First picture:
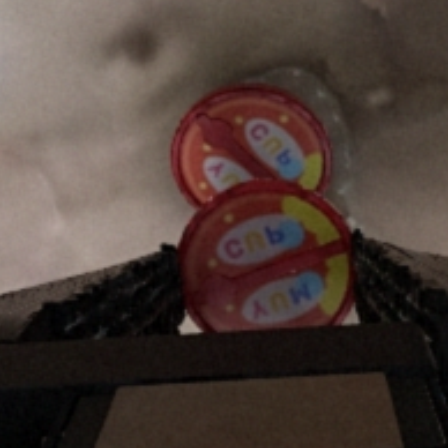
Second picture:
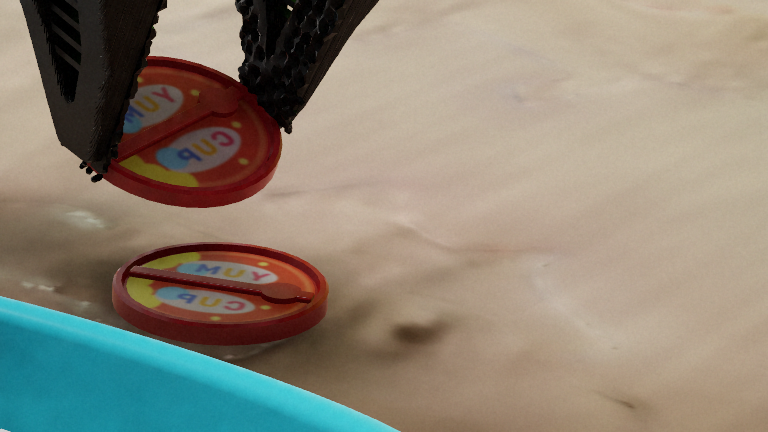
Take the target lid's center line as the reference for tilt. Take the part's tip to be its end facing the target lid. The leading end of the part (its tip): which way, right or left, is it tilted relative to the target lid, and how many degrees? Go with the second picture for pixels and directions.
Left, 11°
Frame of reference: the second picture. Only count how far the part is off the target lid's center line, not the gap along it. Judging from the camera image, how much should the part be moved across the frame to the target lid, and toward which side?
12.1 mm toward the right
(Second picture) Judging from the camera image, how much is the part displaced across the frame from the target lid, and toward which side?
12.1 mm toward the left
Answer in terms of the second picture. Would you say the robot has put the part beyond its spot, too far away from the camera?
Yes
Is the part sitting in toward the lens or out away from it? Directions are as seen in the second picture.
out
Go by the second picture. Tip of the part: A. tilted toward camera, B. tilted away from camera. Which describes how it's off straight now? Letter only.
B
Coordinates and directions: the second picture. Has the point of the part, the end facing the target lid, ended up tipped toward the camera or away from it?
Away from it
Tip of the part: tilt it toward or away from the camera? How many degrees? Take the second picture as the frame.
Toward, 18°
